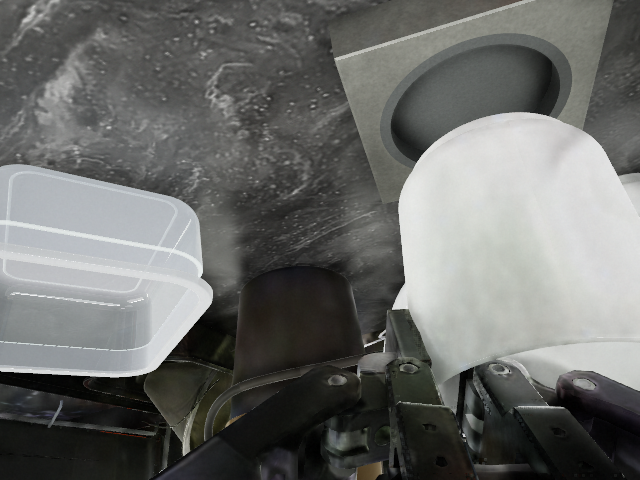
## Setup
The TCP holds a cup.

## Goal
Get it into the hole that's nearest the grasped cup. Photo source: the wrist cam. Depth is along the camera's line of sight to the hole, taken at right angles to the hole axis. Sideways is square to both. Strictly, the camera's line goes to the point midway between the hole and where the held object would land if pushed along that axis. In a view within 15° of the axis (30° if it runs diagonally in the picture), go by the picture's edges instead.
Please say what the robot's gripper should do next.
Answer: Swing the cup's tail end 2° right and 9° to the far side, pivoting on its leading end. Move the cup 0.7 mm right and 13.2 mm to the far side. Then slide it straight in.
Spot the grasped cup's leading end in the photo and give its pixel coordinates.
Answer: [493, 178]
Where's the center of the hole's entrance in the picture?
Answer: [472, 114]
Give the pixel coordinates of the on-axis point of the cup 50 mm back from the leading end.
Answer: [523, 285]
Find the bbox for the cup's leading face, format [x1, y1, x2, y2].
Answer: [408, 109, 584, 231]
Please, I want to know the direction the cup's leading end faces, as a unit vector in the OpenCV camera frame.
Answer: [0.01, -0.79, 0.62]
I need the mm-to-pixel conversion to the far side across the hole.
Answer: 1.4
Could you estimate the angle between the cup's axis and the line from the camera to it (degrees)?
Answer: 48°
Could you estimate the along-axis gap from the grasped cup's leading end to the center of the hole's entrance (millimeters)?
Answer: 46.1 mm
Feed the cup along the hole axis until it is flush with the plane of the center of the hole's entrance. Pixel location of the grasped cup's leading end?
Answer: [465, 96]
